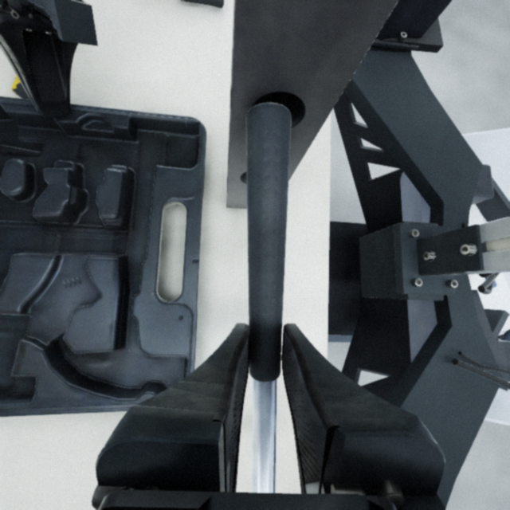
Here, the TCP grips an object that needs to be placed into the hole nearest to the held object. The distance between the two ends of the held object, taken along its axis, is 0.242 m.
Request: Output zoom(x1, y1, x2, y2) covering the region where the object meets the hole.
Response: zoom(180, 50, 430, 300)
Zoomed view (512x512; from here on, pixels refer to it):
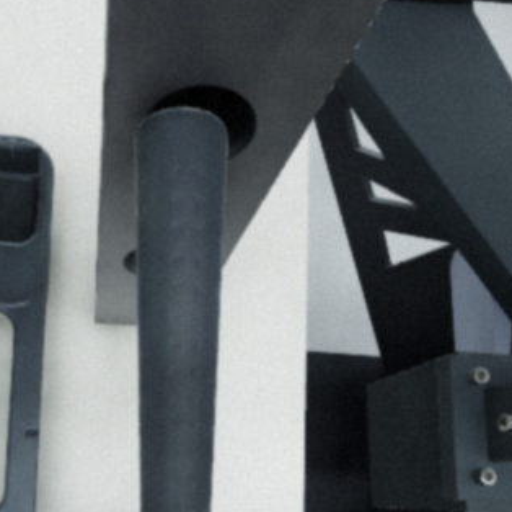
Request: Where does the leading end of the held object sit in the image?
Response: (181, 131)
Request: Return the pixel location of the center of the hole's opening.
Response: (199, 131)
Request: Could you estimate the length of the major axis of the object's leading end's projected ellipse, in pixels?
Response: 92 px
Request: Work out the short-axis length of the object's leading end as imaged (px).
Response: 52 px
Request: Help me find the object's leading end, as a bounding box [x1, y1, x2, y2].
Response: [135, 103, 227, 154]
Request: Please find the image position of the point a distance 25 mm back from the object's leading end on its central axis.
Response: (179, 236)
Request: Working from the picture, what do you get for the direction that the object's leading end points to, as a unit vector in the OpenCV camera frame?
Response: [0.02, -1.00, -0.03]
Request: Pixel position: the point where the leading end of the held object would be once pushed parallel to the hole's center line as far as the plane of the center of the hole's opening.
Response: (181, 123)
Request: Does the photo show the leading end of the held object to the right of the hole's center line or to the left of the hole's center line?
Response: left
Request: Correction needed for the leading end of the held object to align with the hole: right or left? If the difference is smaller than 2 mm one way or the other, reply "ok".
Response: right
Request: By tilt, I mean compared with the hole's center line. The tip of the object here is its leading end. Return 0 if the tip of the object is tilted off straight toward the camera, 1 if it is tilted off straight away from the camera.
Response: 0
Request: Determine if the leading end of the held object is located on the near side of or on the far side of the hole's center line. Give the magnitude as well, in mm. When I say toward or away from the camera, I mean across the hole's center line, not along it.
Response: near side, 2.9 mm
